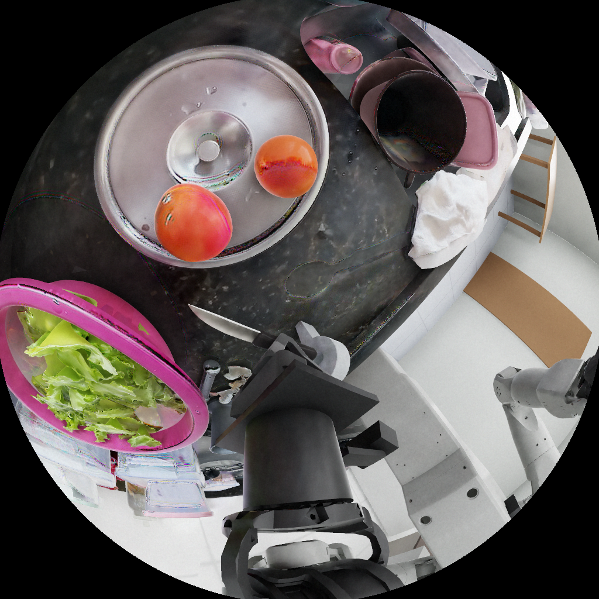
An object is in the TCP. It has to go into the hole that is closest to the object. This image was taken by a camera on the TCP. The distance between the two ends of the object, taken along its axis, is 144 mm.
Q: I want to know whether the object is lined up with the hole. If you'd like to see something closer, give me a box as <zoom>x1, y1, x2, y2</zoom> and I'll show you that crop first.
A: <zoom>280, 300, 380, 400</zoom>
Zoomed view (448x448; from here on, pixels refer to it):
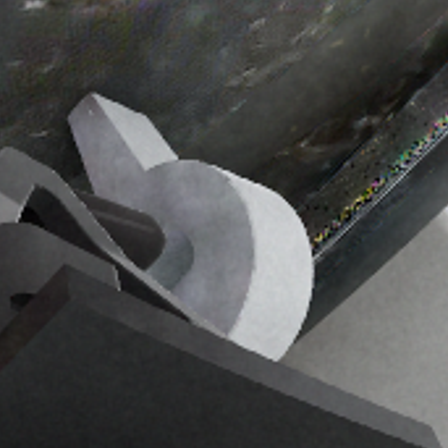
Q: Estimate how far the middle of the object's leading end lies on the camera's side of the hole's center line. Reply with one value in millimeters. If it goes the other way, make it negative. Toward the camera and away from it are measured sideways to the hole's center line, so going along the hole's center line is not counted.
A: 0.6
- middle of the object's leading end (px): [152, 254]
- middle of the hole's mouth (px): [162, 268]
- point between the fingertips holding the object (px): [10, 194]
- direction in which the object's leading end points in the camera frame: [0.74, 0.39, 0.54]
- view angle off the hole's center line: 43°
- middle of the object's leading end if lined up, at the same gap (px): [148, 264]
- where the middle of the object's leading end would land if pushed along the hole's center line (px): [166, 258]
